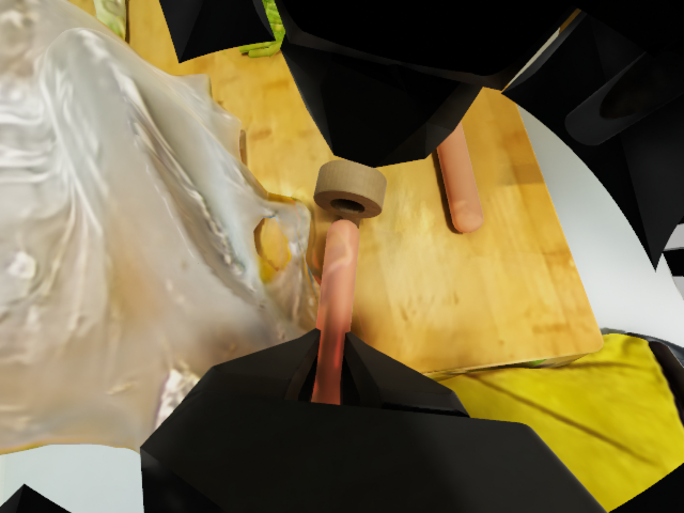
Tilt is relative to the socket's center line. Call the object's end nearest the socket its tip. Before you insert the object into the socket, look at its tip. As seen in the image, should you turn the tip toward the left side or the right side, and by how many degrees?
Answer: The right side, 5 degrees
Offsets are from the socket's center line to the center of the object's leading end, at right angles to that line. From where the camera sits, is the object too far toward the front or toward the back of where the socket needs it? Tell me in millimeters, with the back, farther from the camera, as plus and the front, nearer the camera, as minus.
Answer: +3 mm
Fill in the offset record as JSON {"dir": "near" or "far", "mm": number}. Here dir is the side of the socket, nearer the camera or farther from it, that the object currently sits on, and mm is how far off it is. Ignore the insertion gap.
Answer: {"dir": "far", "mm": 3}
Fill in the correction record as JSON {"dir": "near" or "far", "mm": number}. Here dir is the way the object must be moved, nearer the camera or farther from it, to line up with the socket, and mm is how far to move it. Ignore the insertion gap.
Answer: {"dir": "near", "mm": 3}
